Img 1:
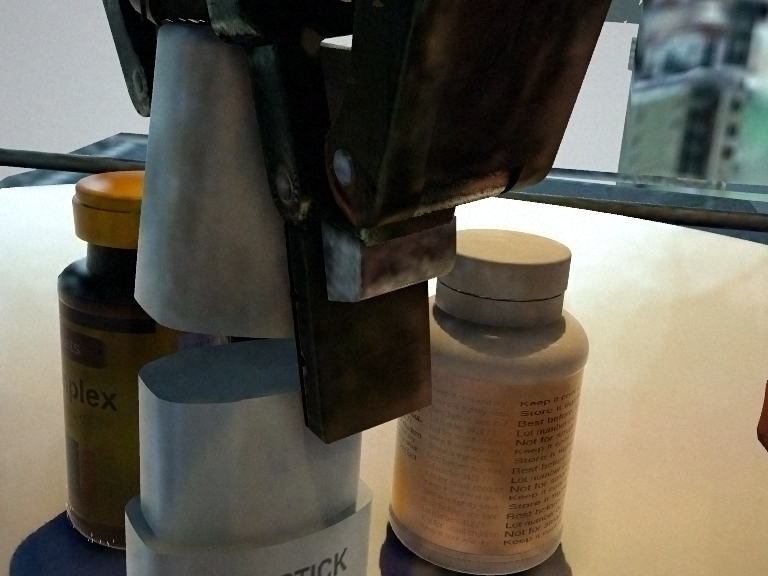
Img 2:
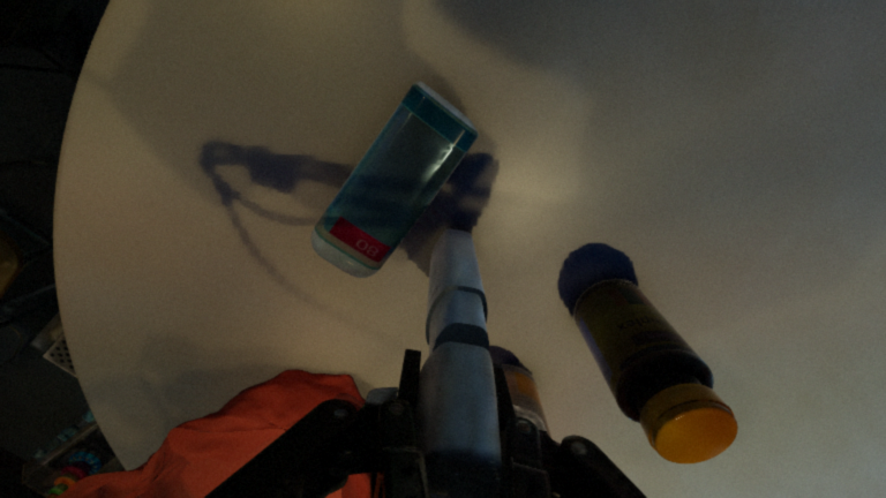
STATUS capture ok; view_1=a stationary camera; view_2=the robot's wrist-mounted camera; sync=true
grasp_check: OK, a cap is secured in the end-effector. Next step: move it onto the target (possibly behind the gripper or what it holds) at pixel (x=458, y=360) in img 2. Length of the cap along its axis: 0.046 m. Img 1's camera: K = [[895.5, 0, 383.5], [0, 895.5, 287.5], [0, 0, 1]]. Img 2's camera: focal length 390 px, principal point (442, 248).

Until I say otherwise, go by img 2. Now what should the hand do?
Tilt the cap's rear end 2.6° right and 4.9° closer to the camera, pivoting on its leading end. Shift the cap 2.1 mm right and 1.5 mm closer to the camera. Then guide it straight on.

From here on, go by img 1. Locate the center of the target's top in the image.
(256, 366)

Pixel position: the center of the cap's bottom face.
(271, 307)

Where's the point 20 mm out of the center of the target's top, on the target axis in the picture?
(258, 258)

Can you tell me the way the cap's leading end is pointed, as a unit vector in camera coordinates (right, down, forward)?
[-0.16, 0.95, 0.27]

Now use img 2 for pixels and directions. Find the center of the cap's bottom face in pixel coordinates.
(454, 382)

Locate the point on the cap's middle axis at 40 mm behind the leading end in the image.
(453, 478)

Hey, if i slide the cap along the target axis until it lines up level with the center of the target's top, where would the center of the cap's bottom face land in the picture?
(453, 363)

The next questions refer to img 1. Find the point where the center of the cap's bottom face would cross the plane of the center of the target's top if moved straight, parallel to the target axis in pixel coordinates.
(270, 368)
